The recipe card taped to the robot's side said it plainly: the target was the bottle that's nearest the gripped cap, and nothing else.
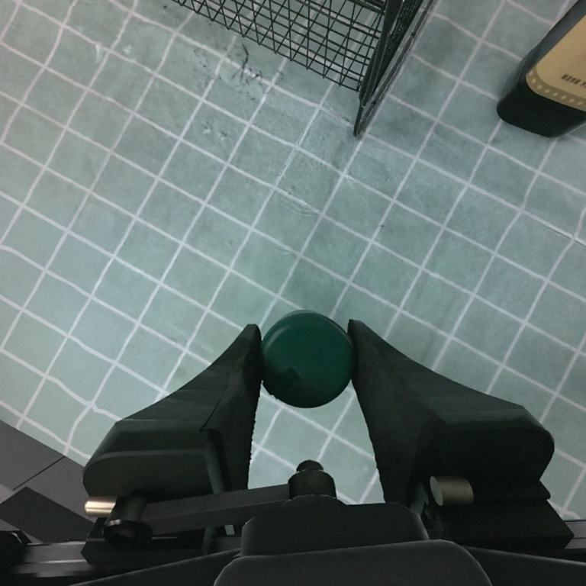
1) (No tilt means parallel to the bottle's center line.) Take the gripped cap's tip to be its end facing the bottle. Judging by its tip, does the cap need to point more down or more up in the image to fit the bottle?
down
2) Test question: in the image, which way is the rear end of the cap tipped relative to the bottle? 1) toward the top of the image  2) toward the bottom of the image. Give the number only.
2
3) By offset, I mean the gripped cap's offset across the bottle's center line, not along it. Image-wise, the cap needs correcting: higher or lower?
Lower
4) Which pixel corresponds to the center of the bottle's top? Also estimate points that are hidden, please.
[300, 375]
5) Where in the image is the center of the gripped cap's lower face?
[304, 345]
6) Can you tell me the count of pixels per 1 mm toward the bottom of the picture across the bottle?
2.2
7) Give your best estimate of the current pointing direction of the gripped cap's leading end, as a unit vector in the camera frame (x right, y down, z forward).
[0.02, -0.11, 0.99]
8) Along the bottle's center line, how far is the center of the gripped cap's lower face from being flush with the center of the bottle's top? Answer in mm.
3.1 mm
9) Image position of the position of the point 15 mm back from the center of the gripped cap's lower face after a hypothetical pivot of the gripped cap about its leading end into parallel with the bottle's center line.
[304, 351]
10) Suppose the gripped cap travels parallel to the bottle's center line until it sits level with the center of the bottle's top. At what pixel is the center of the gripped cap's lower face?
[304, 344]
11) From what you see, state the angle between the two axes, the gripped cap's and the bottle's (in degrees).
7.9
